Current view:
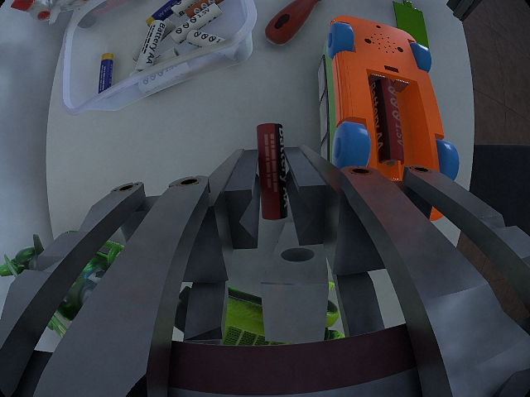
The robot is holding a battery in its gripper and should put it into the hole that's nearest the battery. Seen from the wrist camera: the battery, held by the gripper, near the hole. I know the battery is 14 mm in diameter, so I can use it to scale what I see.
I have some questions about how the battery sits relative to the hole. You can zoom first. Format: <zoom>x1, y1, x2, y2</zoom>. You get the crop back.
<zoom>190, 130, 390, 330</zoom>
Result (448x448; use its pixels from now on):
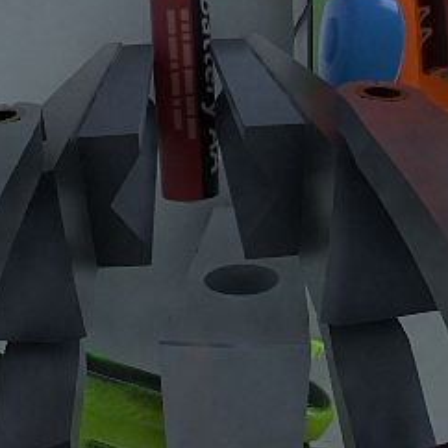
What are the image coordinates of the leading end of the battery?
x=191, y=200
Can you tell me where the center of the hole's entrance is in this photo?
x=241, y=278
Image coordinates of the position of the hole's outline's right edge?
x=279, y=276
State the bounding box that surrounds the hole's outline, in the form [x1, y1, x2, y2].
[204, 264, 279, 295]
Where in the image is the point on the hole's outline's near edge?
x=244, y=295
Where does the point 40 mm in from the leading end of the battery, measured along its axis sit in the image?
x=180, y=32
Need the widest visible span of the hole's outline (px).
75 px
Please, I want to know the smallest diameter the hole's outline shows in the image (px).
31 px
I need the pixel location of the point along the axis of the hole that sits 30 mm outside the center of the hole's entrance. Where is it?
x=238, y=161
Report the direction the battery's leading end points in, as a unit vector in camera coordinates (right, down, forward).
[0.06, 0.99, 0.10]
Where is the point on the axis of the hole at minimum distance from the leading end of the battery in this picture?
x=240, y=198
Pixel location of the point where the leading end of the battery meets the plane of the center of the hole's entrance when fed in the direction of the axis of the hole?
x=195, y=280
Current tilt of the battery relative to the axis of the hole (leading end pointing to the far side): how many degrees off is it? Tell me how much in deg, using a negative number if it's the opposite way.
-4
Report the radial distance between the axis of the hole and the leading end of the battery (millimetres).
11.7 mm
